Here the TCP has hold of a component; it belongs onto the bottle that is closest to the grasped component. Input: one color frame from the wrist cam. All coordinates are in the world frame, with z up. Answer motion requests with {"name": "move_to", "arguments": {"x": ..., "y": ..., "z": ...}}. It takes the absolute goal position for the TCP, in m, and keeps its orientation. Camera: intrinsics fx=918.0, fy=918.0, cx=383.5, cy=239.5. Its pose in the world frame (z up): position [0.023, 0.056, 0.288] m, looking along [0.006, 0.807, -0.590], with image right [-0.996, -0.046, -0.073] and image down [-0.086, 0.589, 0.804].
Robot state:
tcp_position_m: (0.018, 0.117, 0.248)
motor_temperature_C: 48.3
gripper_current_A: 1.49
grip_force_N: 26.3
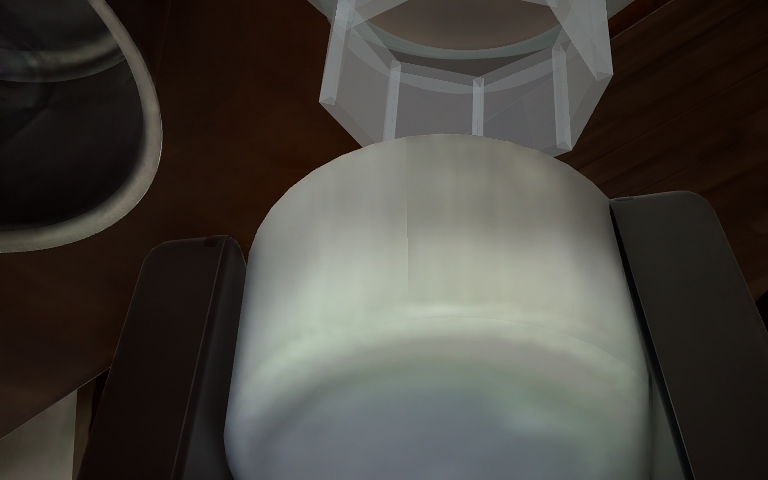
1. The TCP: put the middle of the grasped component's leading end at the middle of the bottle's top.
{"name": "move_to", "arguments": {"x": 0.017, "y": 0.112, "z": 0.231}}
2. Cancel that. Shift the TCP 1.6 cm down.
{"name": "move_to", "arguments": {"x": 0.018, "y": 0.117, "z": 0.232}}
